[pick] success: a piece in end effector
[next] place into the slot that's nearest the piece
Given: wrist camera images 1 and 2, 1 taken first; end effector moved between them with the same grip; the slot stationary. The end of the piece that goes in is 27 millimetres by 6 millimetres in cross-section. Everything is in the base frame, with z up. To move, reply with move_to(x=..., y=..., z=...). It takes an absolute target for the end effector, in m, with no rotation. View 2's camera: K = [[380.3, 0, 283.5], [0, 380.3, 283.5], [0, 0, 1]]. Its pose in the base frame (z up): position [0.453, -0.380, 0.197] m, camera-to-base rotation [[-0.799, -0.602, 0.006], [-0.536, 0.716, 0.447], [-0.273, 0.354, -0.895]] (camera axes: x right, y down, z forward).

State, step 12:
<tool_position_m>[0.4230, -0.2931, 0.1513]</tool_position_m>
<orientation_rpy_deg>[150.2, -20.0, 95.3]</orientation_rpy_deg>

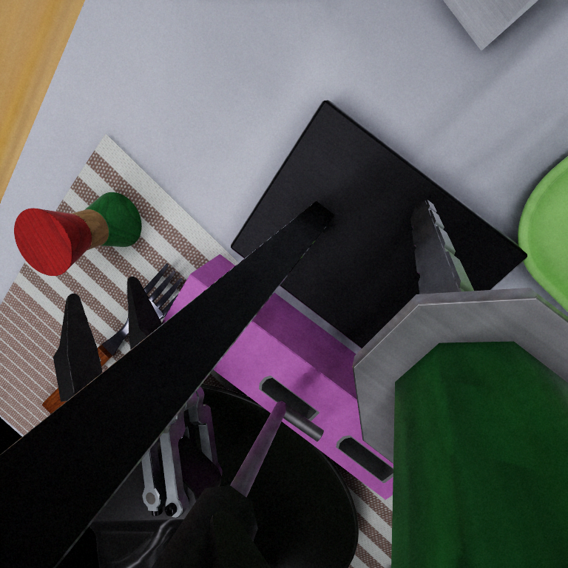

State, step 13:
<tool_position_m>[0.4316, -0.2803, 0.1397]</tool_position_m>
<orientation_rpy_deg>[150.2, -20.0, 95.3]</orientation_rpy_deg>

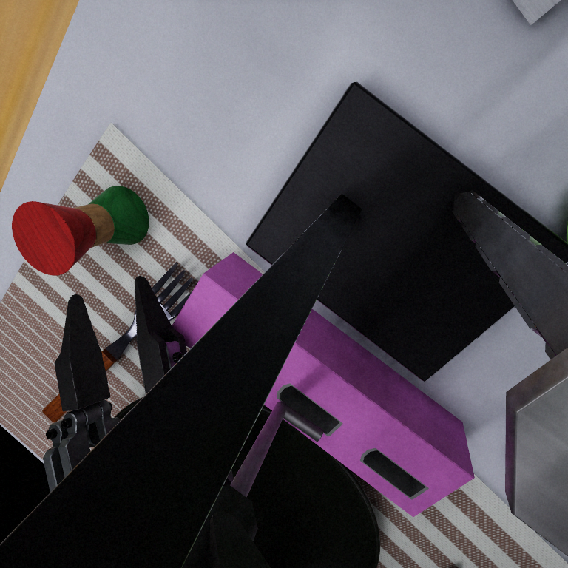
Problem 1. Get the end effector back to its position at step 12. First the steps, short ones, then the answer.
Now at [0.4316, -0.2803, 0.1397]
Move by [-0.0086, -0.0128, 0.0116]
x: 0.4316 - 0.0086 = 0.4230
y: -0.2803 - 0.0128 = -0.2931
z: 0.1397 + 0.0116 = 0.1513
Answer: move_to(x=0.4230, y=-0.2931, z=0.1513)
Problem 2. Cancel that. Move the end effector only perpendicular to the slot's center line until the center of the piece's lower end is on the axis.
move_to(x=0.4298, y=-0.2841, z=0.1397)
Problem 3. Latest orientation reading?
[150.2, -20.0, 95.3]
